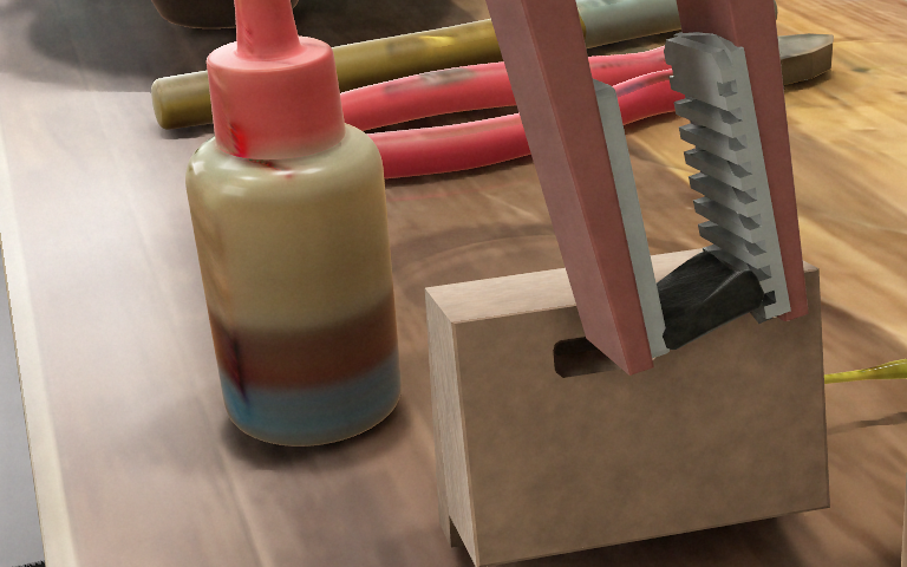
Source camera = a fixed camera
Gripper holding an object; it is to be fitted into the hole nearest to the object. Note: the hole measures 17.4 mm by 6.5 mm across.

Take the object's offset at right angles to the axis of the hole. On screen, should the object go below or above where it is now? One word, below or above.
below
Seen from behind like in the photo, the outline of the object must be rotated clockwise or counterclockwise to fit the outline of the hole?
clockwise
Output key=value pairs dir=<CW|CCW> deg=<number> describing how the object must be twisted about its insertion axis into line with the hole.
dir=CW deg=20
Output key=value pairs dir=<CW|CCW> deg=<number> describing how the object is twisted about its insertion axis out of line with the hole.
dir=CCW deg=20
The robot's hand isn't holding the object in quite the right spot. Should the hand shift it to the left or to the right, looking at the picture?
It should shift it to the left.
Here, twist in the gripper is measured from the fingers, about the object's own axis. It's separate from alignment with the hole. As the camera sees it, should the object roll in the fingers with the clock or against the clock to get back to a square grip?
with the clock
